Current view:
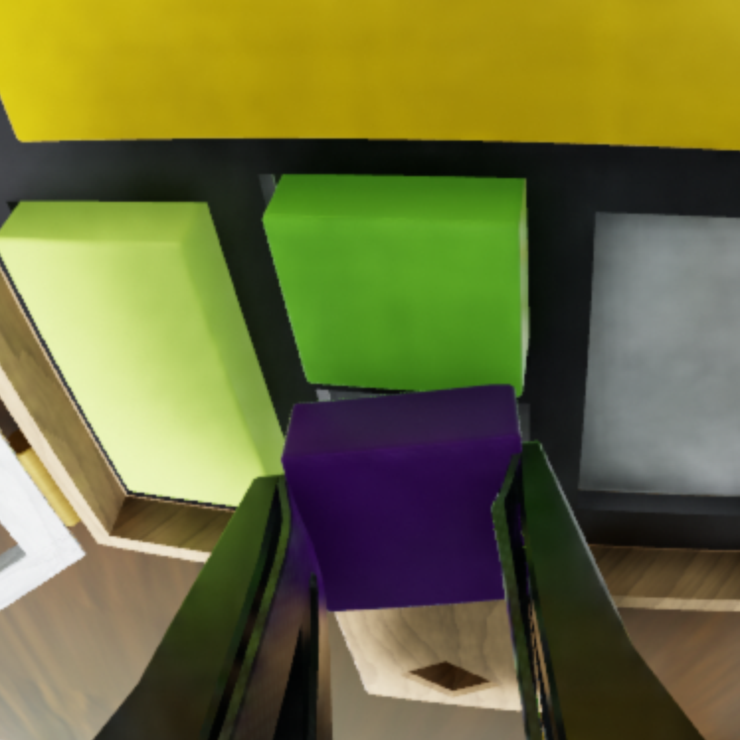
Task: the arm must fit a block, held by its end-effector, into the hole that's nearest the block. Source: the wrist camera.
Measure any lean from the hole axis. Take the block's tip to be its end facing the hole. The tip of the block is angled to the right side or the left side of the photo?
It is angled to the left side.
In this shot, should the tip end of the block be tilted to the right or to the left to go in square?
It should be tilted to the right.
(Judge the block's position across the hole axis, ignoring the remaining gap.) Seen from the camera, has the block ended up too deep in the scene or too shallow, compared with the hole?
Too shallow
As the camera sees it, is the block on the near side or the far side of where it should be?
the near side
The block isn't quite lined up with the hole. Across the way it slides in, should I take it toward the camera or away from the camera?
away
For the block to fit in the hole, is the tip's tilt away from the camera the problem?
Yes
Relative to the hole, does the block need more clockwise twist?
Yes.
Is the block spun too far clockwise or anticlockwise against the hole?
anticlockwise
